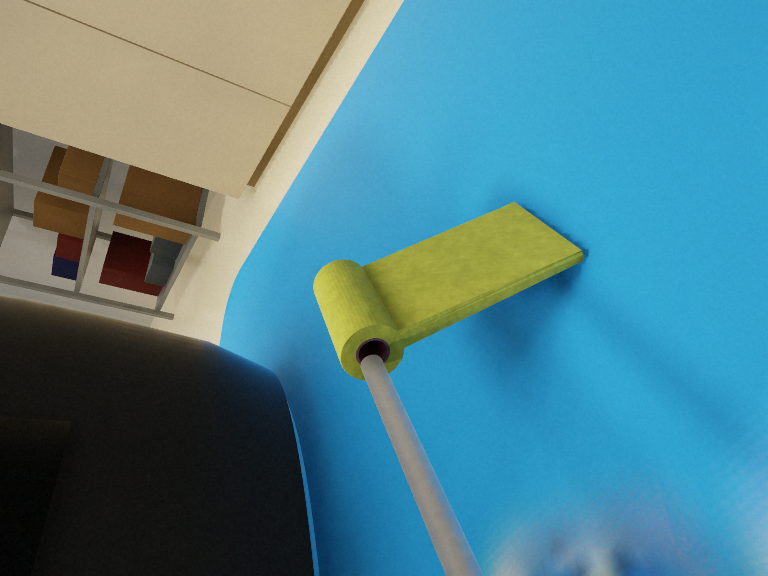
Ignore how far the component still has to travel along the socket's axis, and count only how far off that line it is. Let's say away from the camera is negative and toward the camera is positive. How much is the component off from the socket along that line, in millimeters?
-2 mm
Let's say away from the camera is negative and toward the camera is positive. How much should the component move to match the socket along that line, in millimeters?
+2 mm
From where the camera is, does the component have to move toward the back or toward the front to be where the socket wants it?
front
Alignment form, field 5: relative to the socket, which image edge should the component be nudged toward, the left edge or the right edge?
Right edge
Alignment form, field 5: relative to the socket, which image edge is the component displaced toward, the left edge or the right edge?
Left edge
